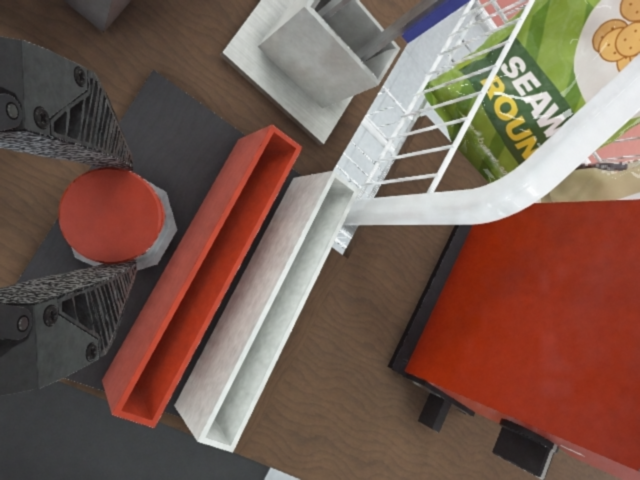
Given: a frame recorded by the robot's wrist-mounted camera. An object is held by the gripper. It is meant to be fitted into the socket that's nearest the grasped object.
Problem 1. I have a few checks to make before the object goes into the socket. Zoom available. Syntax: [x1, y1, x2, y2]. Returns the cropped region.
[20, 120, 210, 310]
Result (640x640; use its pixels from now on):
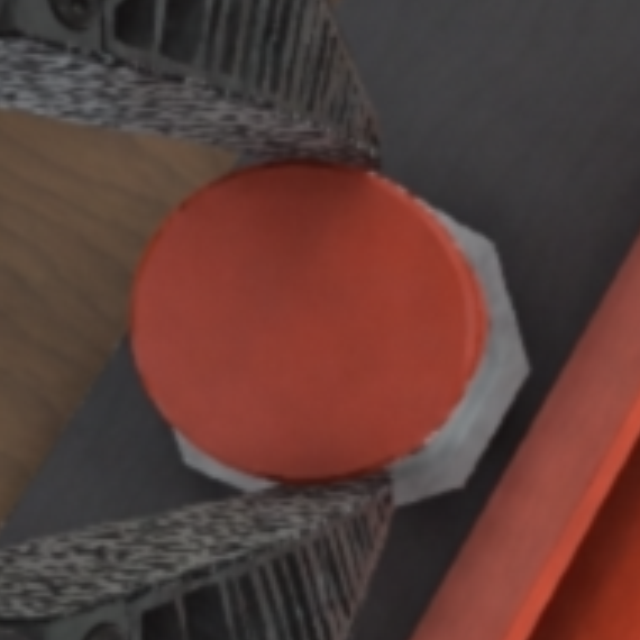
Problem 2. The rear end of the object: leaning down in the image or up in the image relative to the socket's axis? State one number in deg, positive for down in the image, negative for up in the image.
0.9
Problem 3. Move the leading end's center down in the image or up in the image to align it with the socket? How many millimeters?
down, 3.9 mm
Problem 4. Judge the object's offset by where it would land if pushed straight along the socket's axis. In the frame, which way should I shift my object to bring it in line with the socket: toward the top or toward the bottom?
bottom
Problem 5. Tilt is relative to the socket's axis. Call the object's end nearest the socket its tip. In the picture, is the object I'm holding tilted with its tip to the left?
No
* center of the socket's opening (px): (347, 347)
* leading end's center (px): (371, 321)
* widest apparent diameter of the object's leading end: 237 px
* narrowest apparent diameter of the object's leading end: 222 px
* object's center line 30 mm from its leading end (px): (313, 322)
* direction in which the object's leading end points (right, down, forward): [-0.17, -0.06, 0.98]
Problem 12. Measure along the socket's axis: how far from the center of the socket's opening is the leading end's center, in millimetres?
Unclear from nearly end-on: about 12 to 40 mm. A look from the side would settle it.
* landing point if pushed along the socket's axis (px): (344, 323)
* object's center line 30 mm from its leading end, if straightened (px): (406, 319)
